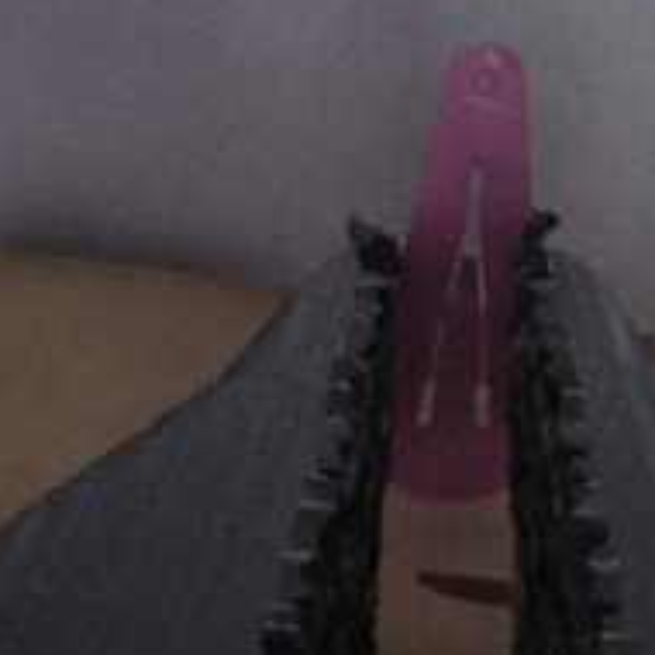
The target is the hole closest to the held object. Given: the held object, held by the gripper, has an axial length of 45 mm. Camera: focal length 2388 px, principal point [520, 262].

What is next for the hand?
Swing the held object's tail end 4 degrees right and 11 degrees away from the camera, pivoting on its leading end. Shift the held object 5.9 mm right and 2.4 mm toward the camera. Then push it straight in.
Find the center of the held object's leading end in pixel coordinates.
[445, 501]
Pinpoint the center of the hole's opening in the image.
[500, 592]
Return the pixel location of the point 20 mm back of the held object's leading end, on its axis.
[462, 322]
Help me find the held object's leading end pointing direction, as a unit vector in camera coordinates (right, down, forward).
[-0.09, 0.73, 0.68]
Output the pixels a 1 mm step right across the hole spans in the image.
12.4
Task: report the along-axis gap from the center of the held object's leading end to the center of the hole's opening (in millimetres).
5.9 mm
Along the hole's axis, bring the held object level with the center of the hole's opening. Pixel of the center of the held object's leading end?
[432, 558]
